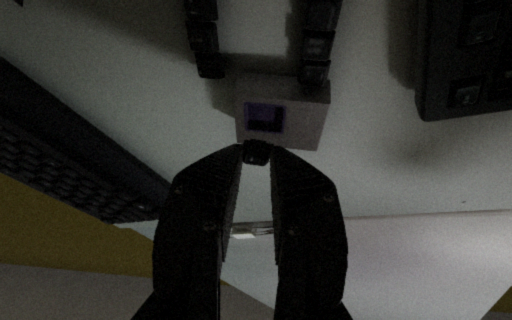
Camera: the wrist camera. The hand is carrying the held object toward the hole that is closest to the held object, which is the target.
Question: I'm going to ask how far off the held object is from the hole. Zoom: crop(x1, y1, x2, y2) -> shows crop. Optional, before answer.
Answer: crop(230, 60, 330, 160)
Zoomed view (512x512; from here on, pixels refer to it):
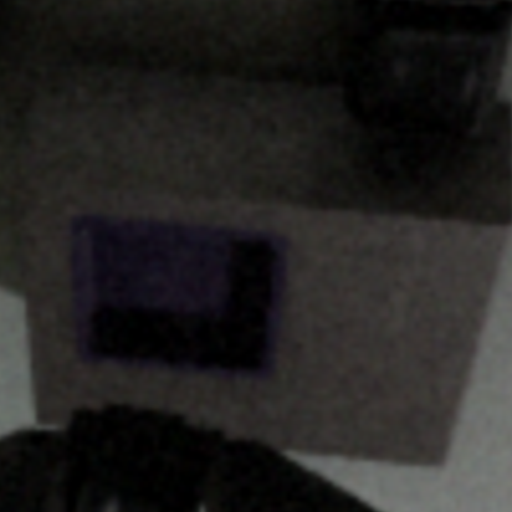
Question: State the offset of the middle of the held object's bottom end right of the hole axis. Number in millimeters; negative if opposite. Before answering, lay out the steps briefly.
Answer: Leading end at (138,437), hole at (176,301)
Gap along the axis ≈ 22.3 mm
Pushed straight in, it lands at (161,304)
Its miss has a component of 14.0 px left
Scale that way ≈ 7.75 px/mm
Offset = 14.0 / 7.75 = 1.8 mm
Answer: -1.8
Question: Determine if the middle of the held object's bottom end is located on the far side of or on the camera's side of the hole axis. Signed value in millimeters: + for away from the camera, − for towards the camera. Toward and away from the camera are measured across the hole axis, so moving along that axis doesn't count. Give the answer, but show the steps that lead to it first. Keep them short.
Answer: Leading end at (138,437), hole at (176,301)
Gap along the axis ≈ 22.3 mm
Pushed straight in, it lands at (161,304)
Its miss has a component of 4.8 px away from the camera
Scale that way ≈ 5.42 px/mm
Offset = 4.8 / 5.42 = 0.9 mm
Answer: 0.9
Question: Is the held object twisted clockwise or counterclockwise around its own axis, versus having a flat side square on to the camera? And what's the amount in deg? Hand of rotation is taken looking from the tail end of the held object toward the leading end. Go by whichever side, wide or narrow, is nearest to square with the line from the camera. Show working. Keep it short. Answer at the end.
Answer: Across its leading end, its midline runs from (97,430) to (178,443)
Square to the camera, that would run from (96,435) to (179,438)
So it's rolled about 9° clockwise
Answer: Clockwise, 9°
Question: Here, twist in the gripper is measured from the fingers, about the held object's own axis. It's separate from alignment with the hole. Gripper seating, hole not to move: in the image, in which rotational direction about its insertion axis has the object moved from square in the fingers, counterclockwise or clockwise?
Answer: Clockwise
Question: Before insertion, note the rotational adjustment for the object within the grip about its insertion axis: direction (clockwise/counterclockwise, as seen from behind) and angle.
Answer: Counterclockwise, 9°
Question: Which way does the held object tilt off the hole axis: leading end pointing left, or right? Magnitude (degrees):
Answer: Left, 6°
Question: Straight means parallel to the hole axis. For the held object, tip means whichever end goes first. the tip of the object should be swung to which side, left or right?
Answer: right
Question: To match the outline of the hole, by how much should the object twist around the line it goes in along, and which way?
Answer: Anticlockwise, 10°.
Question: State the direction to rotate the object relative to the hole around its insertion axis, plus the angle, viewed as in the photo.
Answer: counterclockwise, 10°
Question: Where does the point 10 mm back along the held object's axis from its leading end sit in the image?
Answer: (135,500)
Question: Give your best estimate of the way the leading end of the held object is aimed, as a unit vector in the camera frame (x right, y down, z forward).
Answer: [0.03, -0.77, 0.64]
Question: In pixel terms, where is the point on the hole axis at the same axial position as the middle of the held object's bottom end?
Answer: (153,435)
